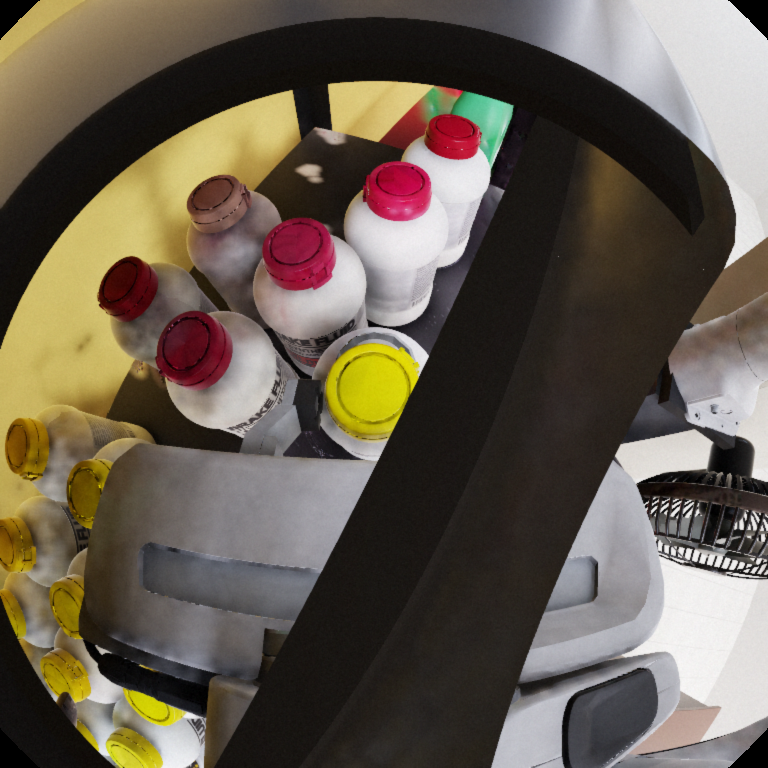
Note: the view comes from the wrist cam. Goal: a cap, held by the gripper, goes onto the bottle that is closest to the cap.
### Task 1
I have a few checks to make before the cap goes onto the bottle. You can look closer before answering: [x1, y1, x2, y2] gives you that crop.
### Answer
[260, 280, 470, 490]
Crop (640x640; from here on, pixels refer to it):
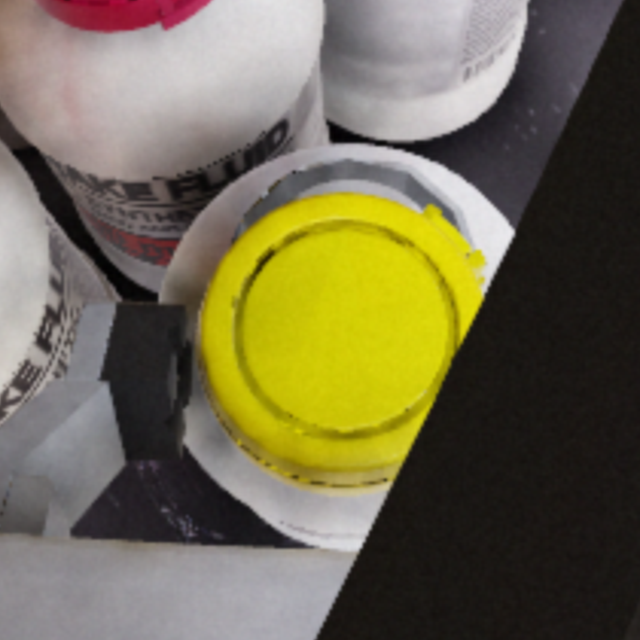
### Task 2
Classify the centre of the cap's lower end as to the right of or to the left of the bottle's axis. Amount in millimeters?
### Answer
0.1 mm left
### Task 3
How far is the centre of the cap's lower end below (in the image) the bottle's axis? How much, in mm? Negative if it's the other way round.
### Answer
+13.0
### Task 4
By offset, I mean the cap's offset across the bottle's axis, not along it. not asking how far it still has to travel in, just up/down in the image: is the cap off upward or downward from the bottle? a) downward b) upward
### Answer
a
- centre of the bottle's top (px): [350, 270]
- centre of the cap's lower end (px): [349, 348]
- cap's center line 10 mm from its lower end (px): [350, 334]
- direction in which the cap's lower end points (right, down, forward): [-0.03, 0.24, 0.97]
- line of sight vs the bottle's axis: 17 deg
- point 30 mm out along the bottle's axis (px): [350, 205]
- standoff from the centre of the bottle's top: 1.6 mm
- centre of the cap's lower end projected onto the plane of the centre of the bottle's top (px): [349, 351]
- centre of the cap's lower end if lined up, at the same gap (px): [350, 267]
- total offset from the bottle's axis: 13.0 mm
